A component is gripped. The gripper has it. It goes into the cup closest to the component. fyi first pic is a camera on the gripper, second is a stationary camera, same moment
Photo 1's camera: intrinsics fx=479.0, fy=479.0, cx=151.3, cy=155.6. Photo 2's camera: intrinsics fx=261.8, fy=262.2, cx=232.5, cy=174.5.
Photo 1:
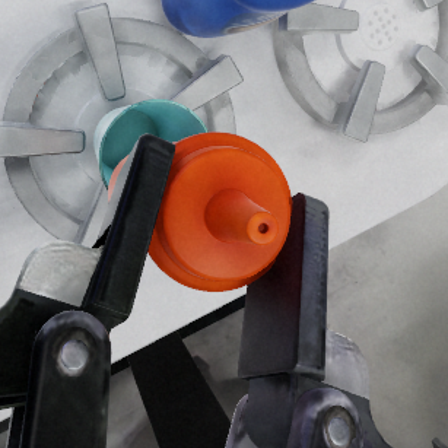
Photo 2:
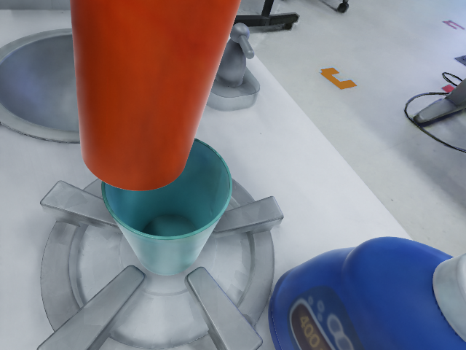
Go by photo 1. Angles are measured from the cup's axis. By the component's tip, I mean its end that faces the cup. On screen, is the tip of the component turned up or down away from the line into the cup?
down
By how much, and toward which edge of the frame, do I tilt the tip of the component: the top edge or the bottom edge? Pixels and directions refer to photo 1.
9° toward the top edge
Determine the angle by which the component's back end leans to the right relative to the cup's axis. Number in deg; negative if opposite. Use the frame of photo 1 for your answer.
-4
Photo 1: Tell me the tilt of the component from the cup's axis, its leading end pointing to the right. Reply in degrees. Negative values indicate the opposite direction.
+4
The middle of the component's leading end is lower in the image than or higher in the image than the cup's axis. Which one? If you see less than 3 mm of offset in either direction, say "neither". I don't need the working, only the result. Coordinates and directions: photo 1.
lower
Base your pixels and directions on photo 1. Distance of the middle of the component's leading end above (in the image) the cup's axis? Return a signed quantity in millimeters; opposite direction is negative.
-12.1
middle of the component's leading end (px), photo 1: [152, 192]
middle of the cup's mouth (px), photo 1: [157, 158]
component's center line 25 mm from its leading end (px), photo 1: [164, 196]
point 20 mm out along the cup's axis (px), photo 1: [171, 166]
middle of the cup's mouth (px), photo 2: [170, 179]
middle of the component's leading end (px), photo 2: [137, 152]
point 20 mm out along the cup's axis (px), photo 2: [171, 144]
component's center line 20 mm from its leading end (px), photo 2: [143, 108]
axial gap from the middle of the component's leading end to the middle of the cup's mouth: 9.0 mm
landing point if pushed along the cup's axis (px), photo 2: [139, 167]
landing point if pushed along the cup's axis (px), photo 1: [147, 187]
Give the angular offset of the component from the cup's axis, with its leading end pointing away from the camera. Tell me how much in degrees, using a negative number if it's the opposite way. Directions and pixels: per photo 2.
-2
